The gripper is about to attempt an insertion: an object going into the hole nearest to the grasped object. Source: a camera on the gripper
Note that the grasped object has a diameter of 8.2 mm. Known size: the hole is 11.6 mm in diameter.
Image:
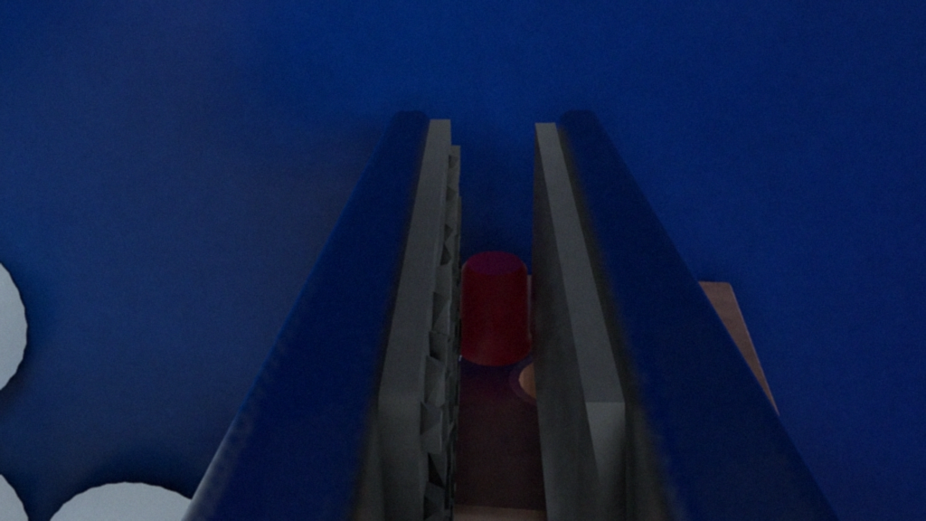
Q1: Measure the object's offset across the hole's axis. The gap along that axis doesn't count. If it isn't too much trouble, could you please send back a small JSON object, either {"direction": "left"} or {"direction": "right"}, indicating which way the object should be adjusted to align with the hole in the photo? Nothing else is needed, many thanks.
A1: {"direction": "right"}
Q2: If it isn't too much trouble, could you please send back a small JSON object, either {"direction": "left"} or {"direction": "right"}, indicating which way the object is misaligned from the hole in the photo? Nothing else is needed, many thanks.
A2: {"direction": "left"}
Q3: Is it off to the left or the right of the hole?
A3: left
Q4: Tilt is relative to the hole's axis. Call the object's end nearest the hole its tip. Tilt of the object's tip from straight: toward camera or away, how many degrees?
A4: Away, 3.8°
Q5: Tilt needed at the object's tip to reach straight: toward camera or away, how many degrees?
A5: Toward, 3.8°
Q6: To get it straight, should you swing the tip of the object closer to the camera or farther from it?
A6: closer
